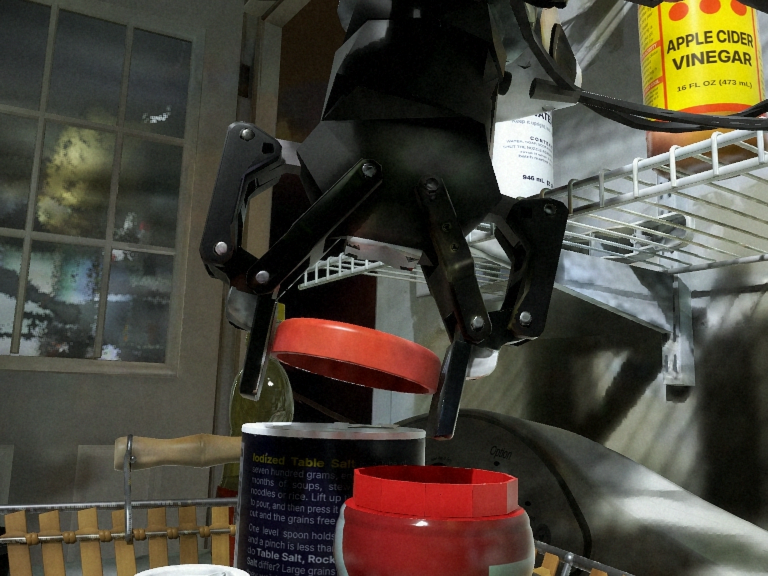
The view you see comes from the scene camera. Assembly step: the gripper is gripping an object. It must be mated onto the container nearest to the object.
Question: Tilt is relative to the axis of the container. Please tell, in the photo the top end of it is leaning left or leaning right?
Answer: right
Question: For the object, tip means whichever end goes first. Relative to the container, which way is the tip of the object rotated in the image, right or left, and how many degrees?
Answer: Left, 11 degrees
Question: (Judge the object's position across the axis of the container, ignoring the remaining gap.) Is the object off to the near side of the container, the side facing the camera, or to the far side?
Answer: far
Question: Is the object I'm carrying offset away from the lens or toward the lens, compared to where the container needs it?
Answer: It's offset away from the lens.
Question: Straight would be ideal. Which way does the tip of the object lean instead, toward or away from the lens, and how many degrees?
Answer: Toward the lens, 5°
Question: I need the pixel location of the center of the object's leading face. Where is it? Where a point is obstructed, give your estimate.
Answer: (352, 375)
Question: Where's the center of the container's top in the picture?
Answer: (434, 473)
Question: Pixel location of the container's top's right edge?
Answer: (515, 476)
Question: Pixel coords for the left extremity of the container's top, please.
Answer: (353, 470)
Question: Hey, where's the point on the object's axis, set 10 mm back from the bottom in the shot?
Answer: (358, 349)
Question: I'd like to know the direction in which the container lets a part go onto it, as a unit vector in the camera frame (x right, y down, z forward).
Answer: [-0.04, 0.99, -0.16]
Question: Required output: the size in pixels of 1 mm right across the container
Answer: 2.8
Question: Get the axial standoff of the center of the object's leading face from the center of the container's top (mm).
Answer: 34.3 mm
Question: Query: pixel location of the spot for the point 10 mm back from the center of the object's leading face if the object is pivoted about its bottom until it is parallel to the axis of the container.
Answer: (353, 348)
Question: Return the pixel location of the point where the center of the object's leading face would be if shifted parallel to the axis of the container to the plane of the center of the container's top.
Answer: (348, 467)
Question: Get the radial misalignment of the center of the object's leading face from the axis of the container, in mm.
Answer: 33.5 mm
